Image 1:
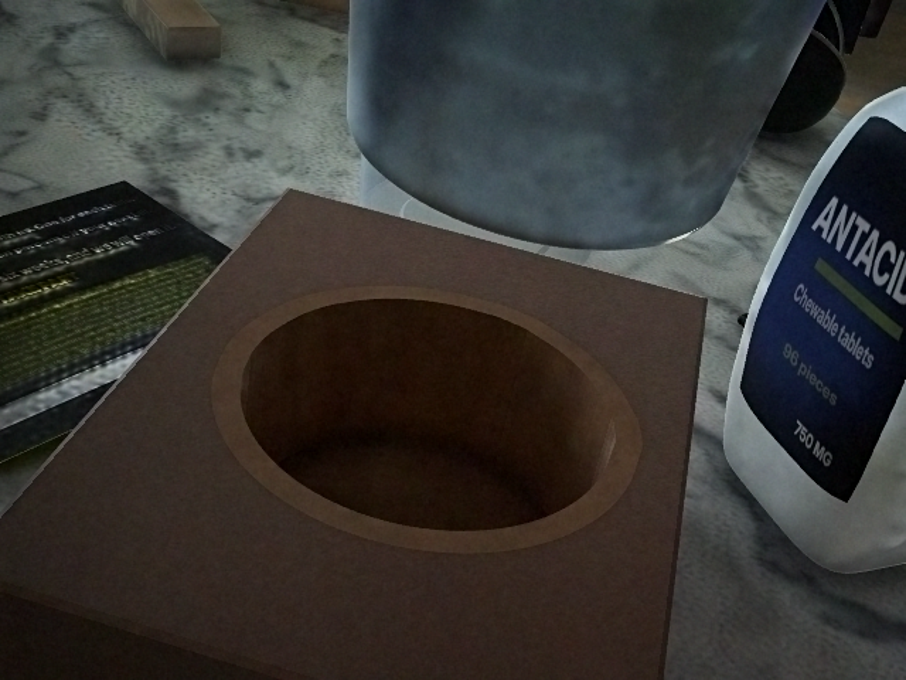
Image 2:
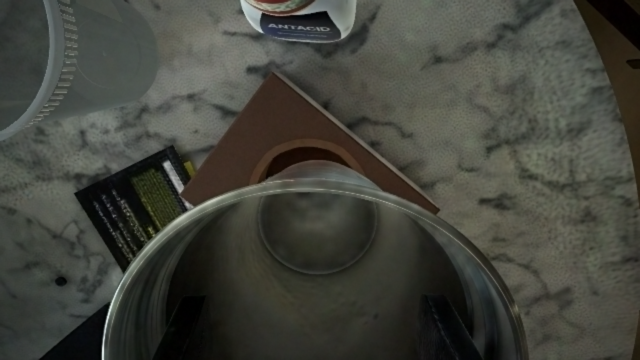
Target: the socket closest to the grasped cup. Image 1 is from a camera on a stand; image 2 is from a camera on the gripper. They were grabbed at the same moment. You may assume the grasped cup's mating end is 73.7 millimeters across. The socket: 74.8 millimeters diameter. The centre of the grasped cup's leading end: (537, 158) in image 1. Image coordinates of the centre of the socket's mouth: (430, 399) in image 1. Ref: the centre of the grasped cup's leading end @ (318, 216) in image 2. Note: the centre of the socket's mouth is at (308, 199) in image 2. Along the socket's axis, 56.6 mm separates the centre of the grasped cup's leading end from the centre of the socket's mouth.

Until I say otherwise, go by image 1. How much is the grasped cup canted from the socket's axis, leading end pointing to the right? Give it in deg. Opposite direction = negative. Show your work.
Leading end at (537, 158)
20 mm back along its center line: (564, 46)
If it were straight, that would be at (562, 45)
The difference has a component of 2.1 px to the right
At about 6.26 px/mm, that's 2.1 / 6.26 = 0.3 mm
Its rear end leans asin(0.3 / 20) = 1° that way, so its leading end points to the left
So: -1
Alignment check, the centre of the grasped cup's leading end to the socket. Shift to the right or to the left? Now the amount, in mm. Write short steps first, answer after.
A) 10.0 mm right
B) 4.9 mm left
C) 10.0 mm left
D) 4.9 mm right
Leading end at (537, 158), socket at (430, 399)
Gap along the axis ≈ 56.6 mm
Pushed straight in, it lands at (478, 422)
Its miss has a component of 51.1 px to the right
Scale that way ≈ 5.09 px/mm
Offset = 51.1 / 5.09 = 10.0 mm
So: C
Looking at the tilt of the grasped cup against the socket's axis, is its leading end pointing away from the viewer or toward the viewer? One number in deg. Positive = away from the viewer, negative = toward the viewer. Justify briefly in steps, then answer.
Leading end at (537, 158)
20 mm back along its center line: (564, 46)
If it were straight, that would be at (562, 45)
The difference has a component of 0.9 px toward the viewer
At about 2.02 px/mm, that's 0.9 / 2.02 = 0.4 mm
Its rear end leans asin(0.4 / 20) = 1° that way, so its leading end points away from the viewer
So: 1
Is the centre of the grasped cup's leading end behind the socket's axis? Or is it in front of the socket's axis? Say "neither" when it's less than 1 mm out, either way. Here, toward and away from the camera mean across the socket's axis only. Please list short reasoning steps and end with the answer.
Image 1: leading end at (537, 158), socket at (430, 399)
Image 2: leading end at (318, 216), socket at (308, 199)
Let g be the gap along the axis, d the offset away from image 1's camera, and s the offset to the right in image 1
s ≈ 10.0 mm
In image 1 it looks 43.3 mm out along the axis: 0.81 g + 0.58 d - 0.02 s = 43.3
In image 2 it looks 7.4 mm across the axis (right is positive): -0.94 d + 0.35 s = 7.4
Solving: g = 56.7 mm, d = -4.1 mm
So: In front
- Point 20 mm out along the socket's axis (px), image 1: (447, 315)
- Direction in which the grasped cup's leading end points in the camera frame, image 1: [-0.18, 0.81, 0.56]
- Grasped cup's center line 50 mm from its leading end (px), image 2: (318, 255)
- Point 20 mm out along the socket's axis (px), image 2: (306, 207)
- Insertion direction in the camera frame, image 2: [0.03, -0.23, 0.97]
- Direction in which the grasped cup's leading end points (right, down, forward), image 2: [0.00, -0.22, 0.97]
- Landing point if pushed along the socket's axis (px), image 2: (321, 190)
